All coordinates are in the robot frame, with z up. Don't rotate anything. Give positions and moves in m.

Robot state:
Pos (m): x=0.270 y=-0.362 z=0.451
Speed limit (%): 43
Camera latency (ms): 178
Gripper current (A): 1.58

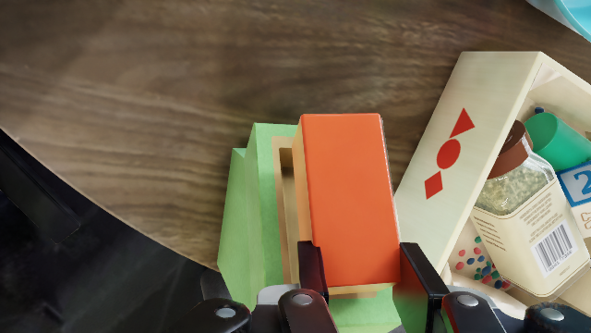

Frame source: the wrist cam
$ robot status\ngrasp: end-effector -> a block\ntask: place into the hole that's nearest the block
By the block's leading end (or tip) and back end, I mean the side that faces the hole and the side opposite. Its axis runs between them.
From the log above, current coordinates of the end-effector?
x=0.270 y=-0.362 z=0.451
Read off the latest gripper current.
1.58 A
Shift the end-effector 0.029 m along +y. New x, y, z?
x=0.270 y=-0.333 z=0.451
